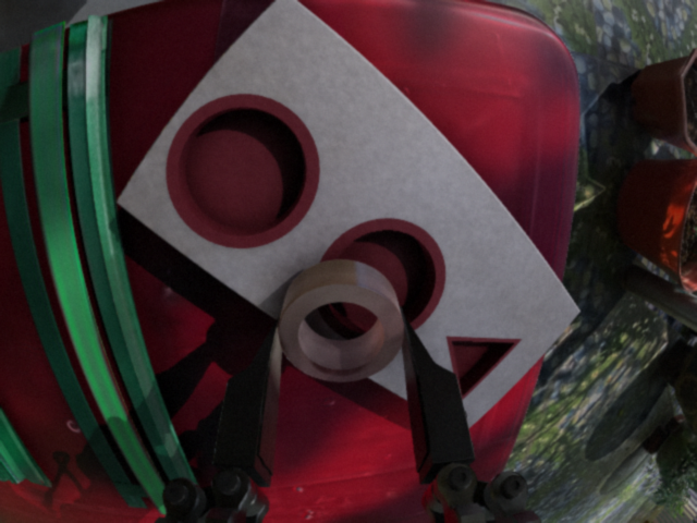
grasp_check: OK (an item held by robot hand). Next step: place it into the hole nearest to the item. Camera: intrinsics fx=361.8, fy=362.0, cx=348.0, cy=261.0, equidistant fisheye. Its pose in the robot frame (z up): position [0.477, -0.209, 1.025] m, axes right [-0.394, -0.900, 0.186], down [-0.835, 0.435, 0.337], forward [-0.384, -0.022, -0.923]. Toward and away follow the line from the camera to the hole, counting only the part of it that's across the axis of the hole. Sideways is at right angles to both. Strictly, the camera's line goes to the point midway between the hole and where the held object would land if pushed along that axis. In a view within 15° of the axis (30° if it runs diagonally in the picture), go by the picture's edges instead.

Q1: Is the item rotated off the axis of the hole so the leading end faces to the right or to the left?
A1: right
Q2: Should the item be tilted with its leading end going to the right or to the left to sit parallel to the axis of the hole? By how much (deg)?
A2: left, 11°
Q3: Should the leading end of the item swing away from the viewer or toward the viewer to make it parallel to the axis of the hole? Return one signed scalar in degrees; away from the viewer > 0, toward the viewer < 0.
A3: 1
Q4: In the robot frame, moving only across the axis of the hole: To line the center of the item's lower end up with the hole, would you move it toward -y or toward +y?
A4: -y
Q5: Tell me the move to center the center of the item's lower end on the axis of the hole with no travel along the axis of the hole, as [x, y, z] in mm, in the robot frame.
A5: [-0.9, -18.2, 0.0]
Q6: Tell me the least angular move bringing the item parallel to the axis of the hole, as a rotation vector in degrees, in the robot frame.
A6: [11, 2, 0]
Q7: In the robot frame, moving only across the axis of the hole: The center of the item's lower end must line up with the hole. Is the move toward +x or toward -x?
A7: -x
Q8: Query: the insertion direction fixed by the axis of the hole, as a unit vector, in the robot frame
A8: [0.00, 0.00, -1.00]
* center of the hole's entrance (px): [383, 285]
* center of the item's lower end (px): [340, 310]
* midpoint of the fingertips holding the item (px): [341, 313]
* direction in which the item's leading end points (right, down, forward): [-0.02, -0.44, 0.90]
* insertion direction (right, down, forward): [-0.19, -0.34, 0.92]
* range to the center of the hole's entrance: 13.8 cm
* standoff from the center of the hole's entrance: 4.7 mm
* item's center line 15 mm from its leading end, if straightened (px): [348, 331]
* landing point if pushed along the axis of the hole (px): [338, 304]
